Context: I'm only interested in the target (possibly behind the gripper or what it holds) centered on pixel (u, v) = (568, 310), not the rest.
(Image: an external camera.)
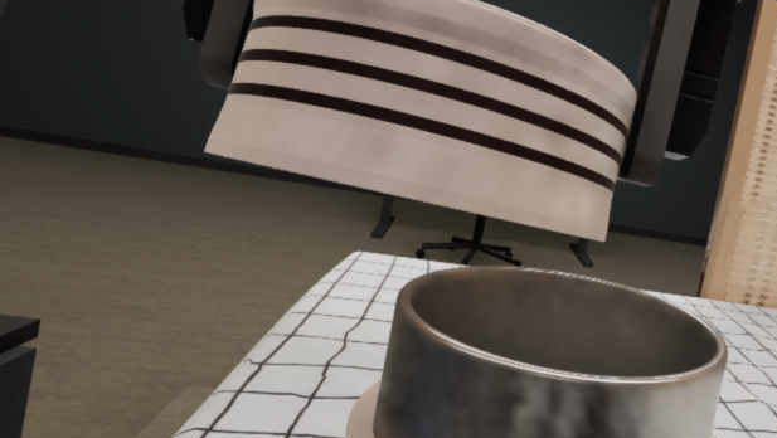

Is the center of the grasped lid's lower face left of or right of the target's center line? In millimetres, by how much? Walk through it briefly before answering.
Lower end at [424, 201], target at [568, 310]
Gap along the axis ≈ 13.2 mm
Pushed straight on, it lands at [409, 276]
Its miss has a component of 162.8 px left
Scale that way ≈ 5.98 px/mm
Offset = 162.8 / 5.98 = 27.2 mm
Answer: 27.2 mm left

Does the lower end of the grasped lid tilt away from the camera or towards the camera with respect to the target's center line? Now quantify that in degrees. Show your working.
If it were straight, the grasped lid would be seen about 81° from end-on
It's seen about 90° from end-on
Its upper end leans 90 - 81 = 9° away from the camera, so its lower end points towards the camera
Answer: 9° towards

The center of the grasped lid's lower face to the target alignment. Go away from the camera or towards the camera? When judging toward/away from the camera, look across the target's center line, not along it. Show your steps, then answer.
Lower end at [424, 201], target at [568, 310]
Gap along the axis ≈ 13.2 mm
Pushed straight on, it lands at [409, 276]
Its miss has a component of 10.8 px away from the camera
Scale that way ≈ 1.68 px/mm
Offset = 10.8 / 1.68 = 6.4 mm
Answer: Towards
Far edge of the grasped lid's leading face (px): [441, 204]
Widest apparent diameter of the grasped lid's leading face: 408 px
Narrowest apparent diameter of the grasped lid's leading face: 3 px
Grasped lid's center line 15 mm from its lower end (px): [447, 117]
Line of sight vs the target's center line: 73°
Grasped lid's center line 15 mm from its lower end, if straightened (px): [441, 115]
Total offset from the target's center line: 28.0 mm
